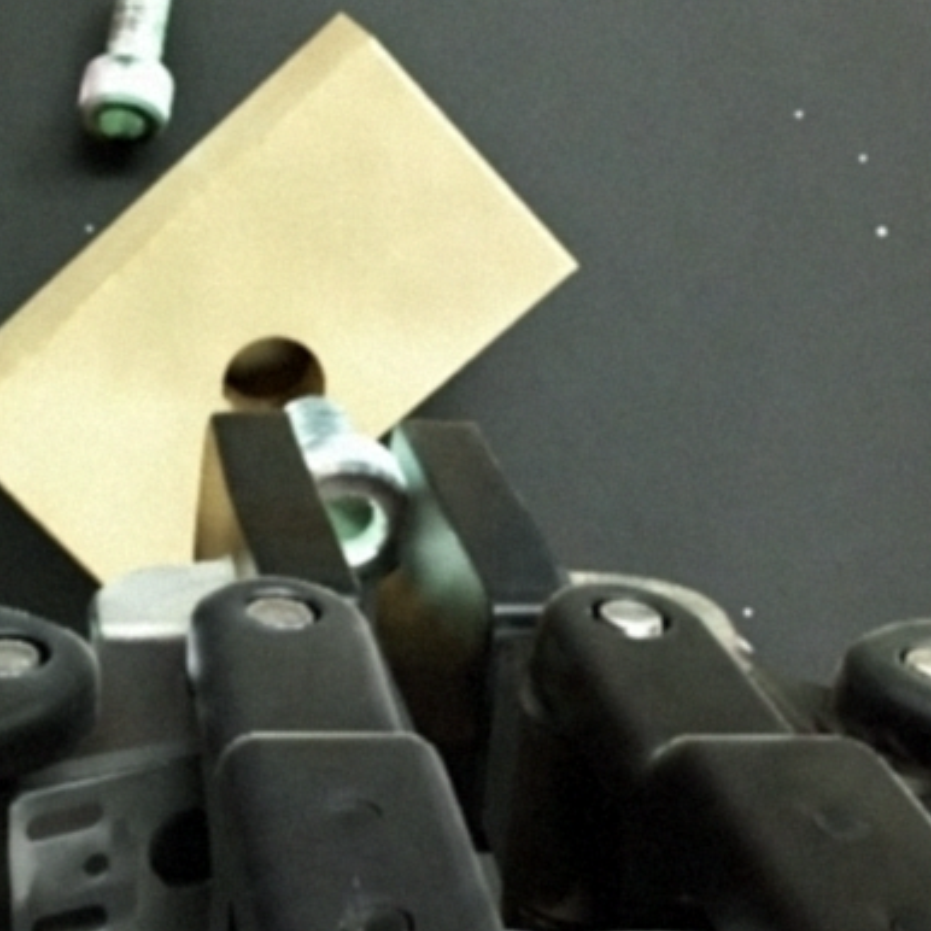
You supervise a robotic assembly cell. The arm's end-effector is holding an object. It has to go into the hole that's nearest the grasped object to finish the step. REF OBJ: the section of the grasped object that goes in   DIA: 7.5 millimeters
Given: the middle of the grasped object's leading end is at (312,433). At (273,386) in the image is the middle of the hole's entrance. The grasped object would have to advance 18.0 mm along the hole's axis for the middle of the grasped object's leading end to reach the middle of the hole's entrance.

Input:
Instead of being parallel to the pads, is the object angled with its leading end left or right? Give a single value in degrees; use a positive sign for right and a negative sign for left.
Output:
2
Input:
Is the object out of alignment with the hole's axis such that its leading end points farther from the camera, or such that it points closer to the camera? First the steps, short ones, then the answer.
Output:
If it were straight, the object would be seen about 19° from end-on
It's seen about 22° from end-on
Its tail end leans 22 - 19 = 3° farther from the camera, so its leading end points closer to the camera
Answer: closer
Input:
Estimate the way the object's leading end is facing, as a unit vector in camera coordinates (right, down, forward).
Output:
[0.00, -0.32, 0.95]
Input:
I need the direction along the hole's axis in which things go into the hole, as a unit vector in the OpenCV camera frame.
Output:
[0.02, -0.29, 0.96]
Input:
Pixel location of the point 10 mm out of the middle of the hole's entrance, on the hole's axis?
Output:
(282,414)
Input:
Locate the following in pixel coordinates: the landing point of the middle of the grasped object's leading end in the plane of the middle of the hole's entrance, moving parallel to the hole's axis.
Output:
(294,380)
